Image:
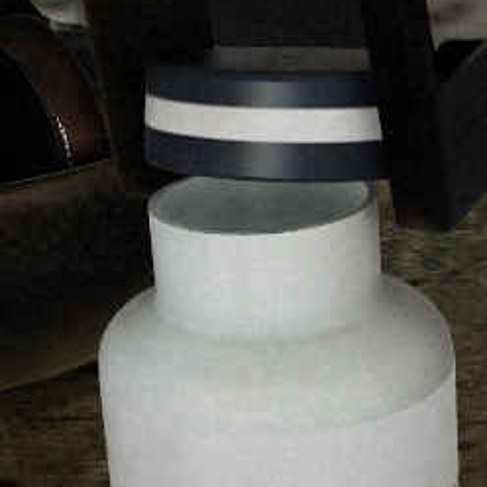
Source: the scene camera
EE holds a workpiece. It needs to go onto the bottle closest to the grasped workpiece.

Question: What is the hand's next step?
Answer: Tilt the workpiece's back end 5° left and 8° toward the camera, pivoting on its lower end. Shift the workpiece 3.8 mm left and 2.8 mm toward the camera. Then push it straight on.
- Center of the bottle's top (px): (260, 196)
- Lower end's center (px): (286, 160)
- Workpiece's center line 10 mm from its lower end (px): (288, 89)
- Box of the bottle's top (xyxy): [148, 163, 375, 234]
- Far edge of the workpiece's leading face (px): (281, 140)
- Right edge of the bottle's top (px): (377, 189)
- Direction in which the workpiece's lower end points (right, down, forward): [0.01, 0.98, 0.18]
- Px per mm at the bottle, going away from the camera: 2.3
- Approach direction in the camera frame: [0.13, 0.95, 0.30]
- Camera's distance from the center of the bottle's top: 22.9 cm
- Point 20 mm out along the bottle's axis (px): (251, 58)
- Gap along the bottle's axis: 4.2 mm
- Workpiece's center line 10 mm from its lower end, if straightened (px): (281, 91)
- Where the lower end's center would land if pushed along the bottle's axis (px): (288, 188)
